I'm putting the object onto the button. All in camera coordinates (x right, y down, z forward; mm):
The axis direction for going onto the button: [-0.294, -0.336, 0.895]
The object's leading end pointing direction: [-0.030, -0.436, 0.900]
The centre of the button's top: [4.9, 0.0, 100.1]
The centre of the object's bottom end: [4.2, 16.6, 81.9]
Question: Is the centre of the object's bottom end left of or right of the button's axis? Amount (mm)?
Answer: left, 7.4 mm

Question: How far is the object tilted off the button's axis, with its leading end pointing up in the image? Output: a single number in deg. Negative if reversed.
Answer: +5

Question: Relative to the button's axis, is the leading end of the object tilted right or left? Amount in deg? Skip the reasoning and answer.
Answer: right, 15°

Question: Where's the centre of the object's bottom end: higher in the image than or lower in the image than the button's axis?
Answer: lower
